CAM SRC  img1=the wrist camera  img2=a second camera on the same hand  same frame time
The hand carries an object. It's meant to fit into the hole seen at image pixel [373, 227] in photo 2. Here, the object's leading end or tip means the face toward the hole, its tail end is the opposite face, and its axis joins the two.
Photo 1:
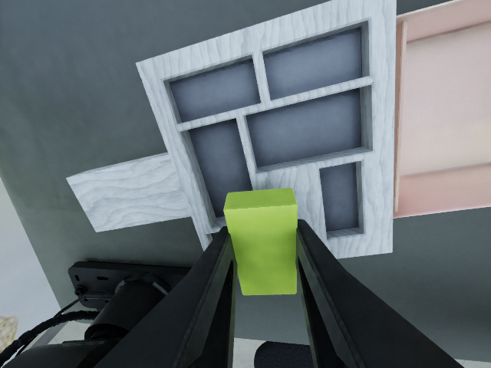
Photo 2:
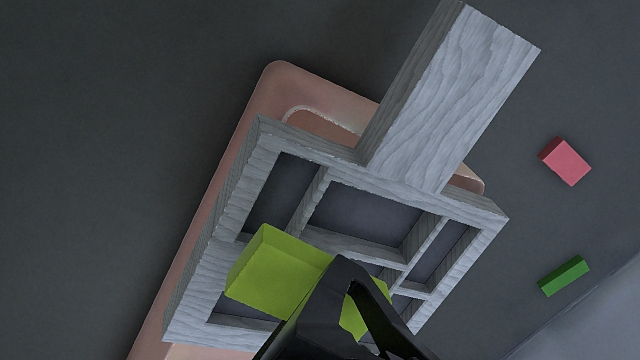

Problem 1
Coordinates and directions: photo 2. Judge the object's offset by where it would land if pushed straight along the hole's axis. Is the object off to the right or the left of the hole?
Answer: It's off to the left.
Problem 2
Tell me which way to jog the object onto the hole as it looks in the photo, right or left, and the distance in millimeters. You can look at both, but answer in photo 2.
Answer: Right, 33.5 millimeters
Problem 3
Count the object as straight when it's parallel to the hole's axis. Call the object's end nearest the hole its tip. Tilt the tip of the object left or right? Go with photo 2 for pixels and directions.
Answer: Left
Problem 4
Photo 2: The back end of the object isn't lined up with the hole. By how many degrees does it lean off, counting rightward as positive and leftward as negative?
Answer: -7°
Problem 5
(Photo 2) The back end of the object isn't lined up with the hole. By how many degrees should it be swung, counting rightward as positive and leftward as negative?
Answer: +7°
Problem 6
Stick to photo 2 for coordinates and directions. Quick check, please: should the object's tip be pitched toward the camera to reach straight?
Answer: Yes
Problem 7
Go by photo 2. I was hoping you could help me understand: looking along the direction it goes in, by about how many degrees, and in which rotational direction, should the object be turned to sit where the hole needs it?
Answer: 7° counterclockwise
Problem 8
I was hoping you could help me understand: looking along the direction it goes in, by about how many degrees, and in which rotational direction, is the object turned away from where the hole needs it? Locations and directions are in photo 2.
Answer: 7° clockwise
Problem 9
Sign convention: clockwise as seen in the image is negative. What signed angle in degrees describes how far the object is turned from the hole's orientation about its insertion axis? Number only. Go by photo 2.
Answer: -7
